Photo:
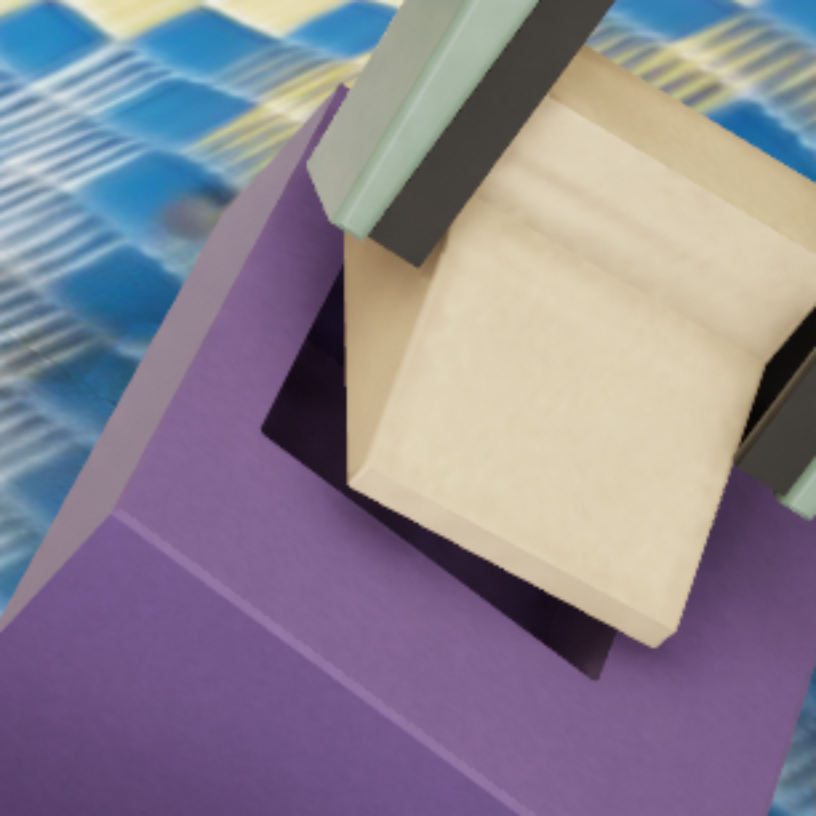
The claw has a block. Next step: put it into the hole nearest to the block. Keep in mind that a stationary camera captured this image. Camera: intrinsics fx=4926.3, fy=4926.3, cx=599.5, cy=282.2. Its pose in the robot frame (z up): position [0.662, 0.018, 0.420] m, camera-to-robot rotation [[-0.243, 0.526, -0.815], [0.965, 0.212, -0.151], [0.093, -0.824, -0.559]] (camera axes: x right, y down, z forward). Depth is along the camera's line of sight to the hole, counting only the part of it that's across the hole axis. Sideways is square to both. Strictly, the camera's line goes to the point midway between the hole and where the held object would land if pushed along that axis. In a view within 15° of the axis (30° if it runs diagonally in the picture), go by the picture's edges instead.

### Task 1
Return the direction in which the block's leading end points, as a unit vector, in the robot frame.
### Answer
[0.05, -0.57, -0.82]
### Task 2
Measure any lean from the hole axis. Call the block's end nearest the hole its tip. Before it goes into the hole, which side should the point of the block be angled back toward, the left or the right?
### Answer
It should be angled back toward the right.
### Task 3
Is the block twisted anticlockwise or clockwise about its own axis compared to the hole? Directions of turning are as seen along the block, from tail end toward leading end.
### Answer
Anticlockwise
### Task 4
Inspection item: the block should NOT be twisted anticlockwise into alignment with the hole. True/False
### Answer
True
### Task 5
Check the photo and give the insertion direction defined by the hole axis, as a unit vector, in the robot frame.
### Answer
[0.00, -0.52, -0.85]
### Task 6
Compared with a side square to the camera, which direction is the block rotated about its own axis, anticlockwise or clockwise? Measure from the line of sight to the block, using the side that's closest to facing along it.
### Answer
Anticlockwise
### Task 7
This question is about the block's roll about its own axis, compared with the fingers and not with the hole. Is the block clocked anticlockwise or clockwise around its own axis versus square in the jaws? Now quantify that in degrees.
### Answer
Anticlockwise, 6.9°
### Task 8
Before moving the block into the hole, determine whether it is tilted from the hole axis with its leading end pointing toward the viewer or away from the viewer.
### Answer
Toward
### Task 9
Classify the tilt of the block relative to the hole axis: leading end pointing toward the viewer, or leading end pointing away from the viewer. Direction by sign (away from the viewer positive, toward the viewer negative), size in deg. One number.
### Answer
-3.4
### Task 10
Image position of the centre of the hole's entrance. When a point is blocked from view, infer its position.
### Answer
(482, 437)
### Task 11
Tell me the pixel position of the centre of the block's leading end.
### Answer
(497, 426)
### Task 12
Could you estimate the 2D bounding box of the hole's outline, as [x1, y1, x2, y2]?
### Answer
[258, 204, 687, 683]
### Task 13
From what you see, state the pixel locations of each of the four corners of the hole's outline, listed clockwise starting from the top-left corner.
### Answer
(373, 204), (687, 443), (597, 683), (258, 431)
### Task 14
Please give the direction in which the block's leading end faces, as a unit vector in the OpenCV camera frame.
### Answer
[-0.64, 0.58, 0.50]
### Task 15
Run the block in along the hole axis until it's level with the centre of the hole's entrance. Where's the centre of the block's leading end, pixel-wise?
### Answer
(484, 439)
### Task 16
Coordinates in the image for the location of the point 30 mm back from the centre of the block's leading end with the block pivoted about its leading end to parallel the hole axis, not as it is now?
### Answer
(640, 281)
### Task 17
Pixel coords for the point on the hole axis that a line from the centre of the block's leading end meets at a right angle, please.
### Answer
(495, 424)
